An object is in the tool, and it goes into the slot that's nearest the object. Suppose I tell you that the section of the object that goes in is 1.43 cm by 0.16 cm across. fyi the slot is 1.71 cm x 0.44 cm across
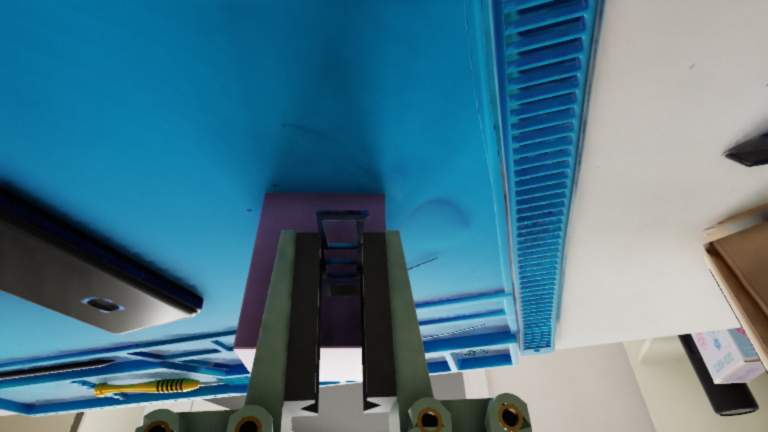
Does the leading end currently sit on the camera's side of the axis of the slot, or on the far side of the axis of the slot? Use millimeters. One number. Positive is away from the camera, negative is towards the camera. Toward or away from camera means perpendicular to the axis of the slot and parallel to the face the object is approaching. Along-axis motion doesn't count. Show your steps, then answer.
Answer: Leading end at (341,276), slot at (352,290)
Gap along the axis ≈ 2.1 mm
Pushed straight in, it lands at (342,278)
Its miss has a component of 12.2 px away from the camera
Scale that way ≈ 2.41 px/mm
Offset = 12.2 / 2.41 = 5.1 mm
So: 5.1

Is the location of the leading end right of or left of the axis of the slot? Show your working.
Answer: Leading end at (341,276), slot at (352,290)
Gap along the axis ≈ 2.1 mm
Pushed straight in, it lands at (342,278)
Its miss has a component of 9.4 px left
Scale that way ≈ 2.72 px/mm
Offset = 9.4 / 2.72 = 3.5 mm
So: left

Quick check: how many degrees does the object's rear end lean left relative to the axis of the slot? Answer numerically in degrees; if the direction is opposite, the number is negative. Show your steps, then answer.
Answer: Leading end at (341,276)
30 mm back along its center line: (339,227)
If it were straight, that would be at (337,228)
The difference has a component of 1.7 px right
At about 3.23 px/mm, that's 1.7 / 3.23 = 0.5 mm
Its rear end leans asin(0.5 / 30) = 1° that way, so its leading end points left
So: -1

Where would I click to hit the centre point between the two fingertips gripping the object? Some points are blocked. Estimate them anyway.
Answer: (341,254)

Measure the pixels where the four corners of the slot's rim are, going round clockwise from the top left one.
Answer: (329,284), (375,284), (375,295), (328,295)

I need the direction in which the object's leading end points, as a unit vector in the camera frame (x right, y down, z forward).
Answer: [-0.05, 0.62, 0.78]

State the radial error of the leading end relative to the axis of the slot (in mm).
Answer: 6.1 mm
